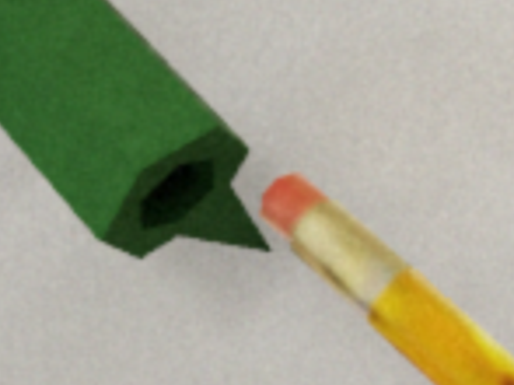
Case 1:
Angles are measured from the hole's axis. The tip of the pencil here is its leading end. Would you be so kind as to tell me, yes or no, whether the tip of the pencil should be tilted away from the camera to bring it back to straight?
Yes

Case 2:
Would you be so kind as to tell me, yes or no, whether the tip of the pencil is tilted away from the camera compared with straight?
No

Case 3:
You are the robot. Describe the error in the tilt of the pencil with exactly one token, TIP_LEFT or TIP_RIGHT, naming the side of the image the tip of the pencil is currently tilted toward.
TIP_LEFT

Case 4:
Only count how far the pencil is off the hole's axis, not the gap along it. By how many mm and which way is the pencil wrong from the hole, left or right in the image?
8.5 mm right
